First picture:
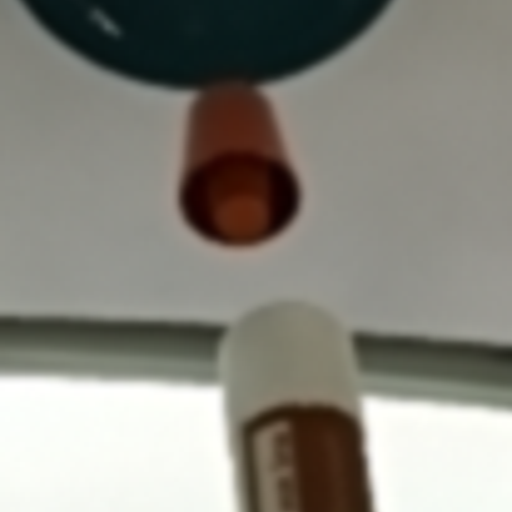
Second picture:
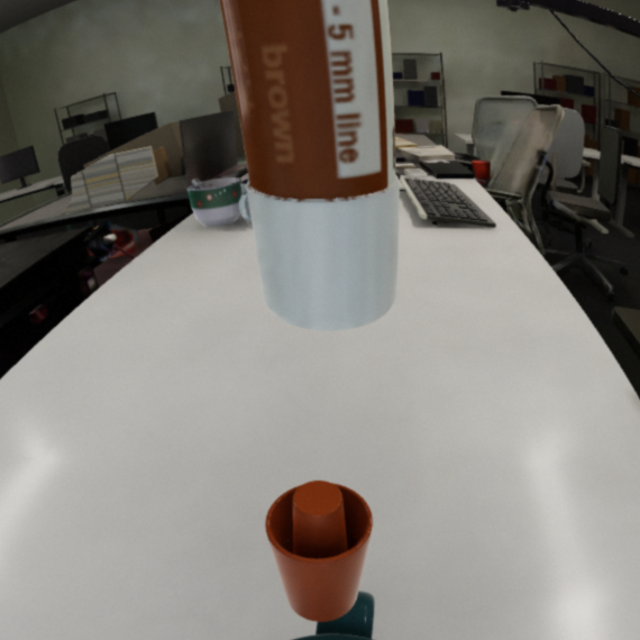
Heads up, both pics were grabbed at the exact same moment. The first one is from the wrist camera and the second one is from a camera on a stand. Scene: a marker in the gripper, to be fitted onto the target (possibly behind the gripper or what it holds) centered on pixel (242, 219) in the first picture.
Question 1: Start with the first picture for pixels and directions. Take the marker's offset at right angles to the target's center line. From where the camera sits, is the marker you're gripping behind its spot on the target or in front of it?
In front
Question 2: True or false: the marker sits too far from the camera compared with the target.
False
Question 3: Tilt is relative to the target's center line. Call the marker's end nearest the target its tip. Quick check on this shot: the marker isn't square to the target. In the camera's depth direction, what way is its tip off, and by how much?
Toward the camera, 8°
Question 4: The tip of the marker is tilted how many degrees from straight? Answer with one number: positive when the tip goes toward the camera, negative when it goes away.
+8°
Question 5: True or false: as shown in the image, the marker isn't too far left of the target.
True
